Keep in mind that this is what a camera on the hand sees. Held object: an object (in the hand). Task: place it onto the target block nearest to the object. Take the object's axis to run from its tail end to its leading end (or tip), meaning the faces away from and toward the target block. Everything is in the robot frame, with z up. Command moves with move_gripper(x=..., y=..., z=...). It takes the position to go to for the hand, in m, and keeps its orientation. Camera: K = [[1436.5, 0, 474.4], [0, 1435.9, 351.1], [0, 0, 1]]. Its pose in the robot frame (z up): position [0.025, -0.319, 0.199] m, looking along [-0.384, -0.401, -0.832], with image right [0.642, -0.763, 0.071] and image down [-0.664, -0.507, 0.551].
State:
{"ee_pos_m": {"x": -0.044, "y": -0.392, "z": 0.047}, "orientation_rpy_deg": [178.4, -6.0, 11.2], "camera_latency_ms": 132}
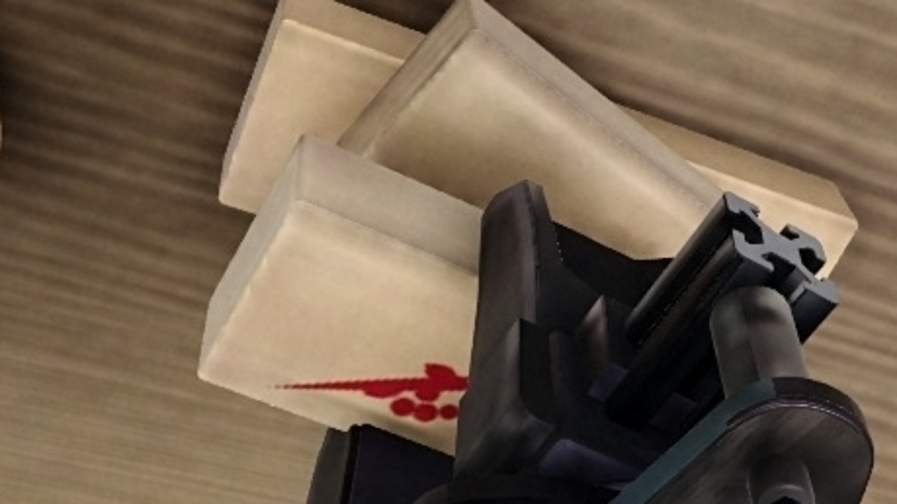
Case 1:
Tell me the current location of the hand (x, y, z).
{"x": -0.044, "y": -0.392, "z": 0.047}
